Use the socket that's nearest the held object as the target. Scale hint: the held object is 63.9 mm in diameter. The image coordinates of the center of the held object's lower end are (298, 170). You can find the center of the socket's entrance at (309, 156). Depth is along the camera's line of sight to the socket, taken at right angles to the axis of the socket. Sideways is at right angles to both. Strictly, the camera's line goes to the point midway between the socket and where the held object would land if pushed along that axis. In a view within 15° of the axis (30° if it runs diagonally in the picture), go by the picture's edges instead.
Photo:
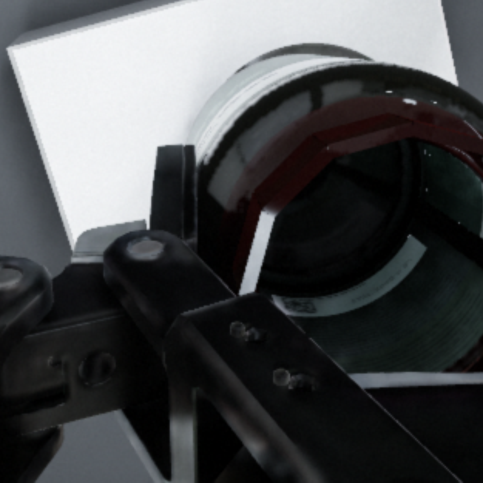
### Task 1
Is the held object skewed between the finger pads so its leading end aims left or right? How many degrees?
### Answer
Left, 1 deg
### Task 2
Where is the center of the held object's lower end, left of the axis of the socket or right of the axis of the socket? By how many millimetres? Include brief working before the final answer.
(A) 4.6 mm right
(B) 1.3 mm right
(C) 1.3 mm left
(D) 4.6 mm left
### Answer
Leading end at (298, 170), socket at (309, 156)
Gap along the axis ≈ 6.9 mm
Pushed straight in, it lands at (294, 163)
Its miss has a component of 16.4 px left
Scale that way ≈ 3.57 px/mm
Offset = 16.4 / 3.57 = 4.6 mm
Answer: D
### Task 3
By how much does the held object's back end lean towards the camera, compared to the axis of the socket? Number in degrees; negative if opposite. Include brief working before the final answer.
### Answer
Leading end at (298, 170)
50 mm back along its center line: (331, 206)
If it were straight, that would be at (333, 241)
The difference has a component of 30.9 px closer to the camera
At about 4.34 px/mm, that's 30.9 / 4.34 = 7.1 mm
Its back end leans asin(7.1 / 50) = 8° that way, so its leading end points farther from the camera
Answer: 8
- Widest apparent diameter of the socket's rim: 231 px
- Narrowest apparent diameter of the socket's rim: 218 px
